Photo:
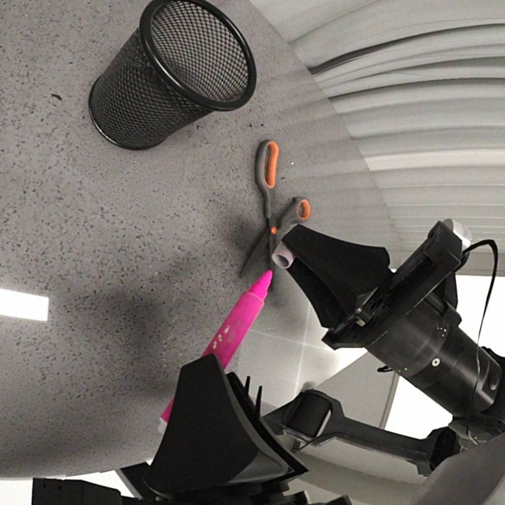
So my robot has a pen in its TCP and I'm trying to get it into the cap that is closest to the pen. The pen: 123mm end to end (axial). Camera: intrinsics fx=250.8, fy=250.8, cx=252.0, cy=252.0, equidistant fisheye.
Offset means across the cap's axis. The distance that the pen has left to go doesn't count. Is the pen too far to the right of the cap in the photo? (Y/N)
N
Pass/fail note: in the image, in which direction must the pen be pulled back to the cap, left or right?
Right
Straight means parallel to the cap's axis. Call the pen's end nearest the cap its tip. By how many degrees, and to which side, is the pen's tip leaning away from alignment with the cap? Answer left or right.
2 degrees, left
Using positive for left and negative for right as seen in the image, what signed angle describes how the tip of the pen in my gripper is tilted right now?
2°
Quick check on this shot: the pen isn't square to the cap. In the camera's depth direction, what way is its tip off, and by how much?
Away from the camera, 2°
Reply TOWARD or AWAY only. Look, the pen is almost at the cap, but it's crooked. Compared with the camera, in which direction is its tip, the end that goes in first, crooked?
AWAY
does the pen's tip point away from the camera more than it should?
yes
